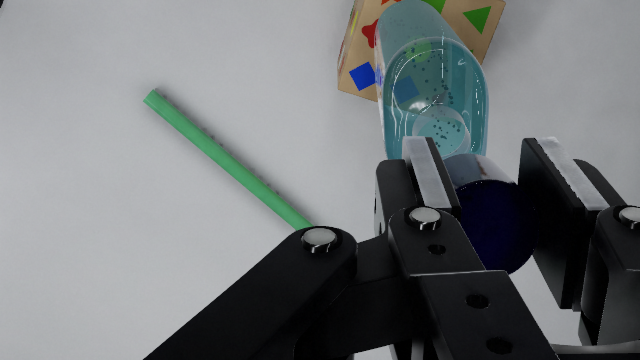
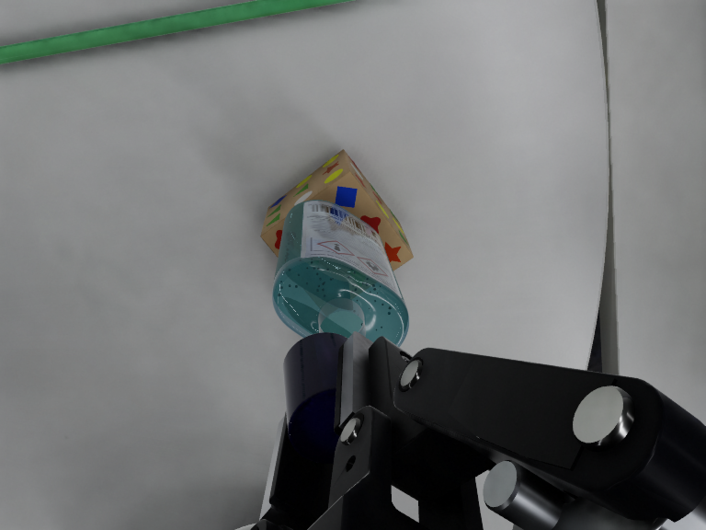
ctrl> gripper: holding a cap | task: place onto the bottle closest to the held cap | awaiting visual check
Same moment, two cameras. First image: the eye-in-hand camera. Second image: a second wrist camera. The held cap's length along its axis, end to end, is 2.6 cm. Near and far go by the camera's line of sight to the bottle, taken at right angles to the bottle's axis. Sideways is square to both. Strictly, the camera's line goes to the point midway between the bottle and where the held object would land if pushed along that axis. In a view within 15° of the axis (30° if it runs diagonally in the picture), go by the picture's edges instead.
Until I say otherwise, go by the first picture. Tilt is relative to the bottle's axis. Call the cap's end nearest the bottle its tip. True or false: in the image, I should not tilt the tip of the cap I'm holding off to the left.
True

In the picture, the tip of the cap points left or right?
left

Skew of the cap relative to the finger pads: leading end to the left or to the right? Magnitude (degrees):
2 degrees right

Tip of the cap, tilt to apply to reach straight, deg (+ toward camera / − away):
7°

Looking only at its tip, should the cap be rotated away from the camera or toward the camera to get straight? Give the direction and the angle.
Toward the camera, 7°

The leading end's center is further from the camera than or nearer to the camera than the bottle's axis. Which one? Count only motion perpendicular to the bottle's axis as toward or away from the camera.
further

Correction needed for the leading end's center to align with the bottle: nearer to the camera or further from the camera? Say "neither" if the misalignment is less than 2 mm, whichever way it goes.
nearer
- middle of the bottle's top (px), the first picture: (440, 131)
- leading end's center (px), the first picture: (465, 196)
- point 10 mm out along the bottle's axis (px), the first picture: (444, 143)
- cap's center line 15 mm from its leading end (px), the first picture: (476, 215)
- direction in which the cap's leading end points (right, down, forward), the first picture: [0.03, -0.26, 0.96]
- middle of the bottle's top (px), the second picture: (340, 319)
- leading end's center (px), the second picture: (322, 365)
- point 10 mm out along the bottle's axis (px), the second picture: (341, 333)
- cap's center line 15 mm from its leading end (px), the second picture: (329, 399)
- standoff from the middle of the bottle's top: 32.3 mm
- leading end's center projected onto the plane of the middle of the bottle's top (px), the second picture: (320, 316)
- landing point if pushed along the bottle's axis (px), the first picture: (448, 151)
